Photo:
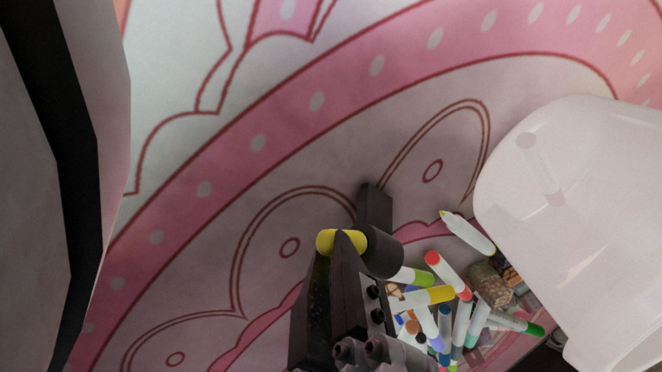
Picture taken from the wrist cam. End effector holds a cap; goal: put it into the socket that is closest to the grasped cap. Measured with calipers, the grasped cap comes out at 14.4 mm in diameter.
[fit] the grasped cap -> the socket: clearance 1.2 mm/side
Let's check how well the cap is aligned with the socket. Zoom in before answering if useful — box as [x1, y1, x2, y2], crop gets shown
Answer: [310, 190, 410, 290]
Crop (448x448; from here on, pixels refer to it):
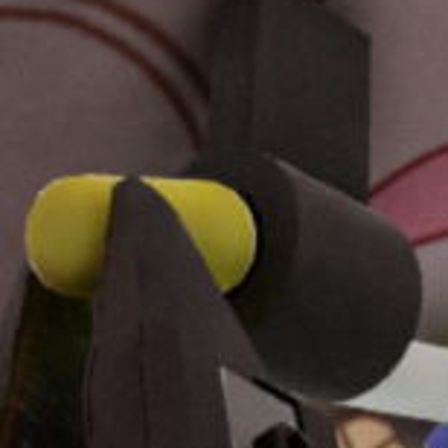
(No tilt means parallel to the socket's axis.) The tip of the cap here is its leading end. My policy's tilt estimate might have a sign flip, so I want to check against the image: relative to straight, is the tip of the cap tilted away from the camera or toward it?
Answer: The tip is tilted away from the camera.
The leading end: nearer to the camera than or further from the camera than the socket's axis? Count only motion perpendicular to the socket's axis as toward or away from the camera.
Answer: nearer
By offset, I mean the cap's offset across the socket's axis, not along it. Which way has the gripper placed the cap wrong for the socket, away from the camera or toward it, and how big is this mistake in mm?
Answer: Toward the camera, 4.4 mm.
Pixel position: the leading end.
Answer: (208,238)
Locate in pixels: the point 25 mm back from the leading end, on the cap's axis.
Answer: (83,235)
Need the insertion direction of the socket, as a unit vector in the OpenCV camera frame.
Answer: [0.70, 0.41, 0.59]
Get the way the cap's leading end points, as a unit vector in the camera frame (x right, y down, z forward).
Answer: [0.63, 0.15, 0.76]
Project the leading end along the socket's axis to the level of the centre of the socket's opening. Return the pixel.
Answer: (238,251)
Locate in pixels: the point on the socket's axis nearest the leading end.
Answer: (184,233)
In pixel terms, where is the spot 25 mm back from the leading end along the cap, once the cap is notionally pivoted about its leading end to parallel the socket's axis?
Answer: (69,174)
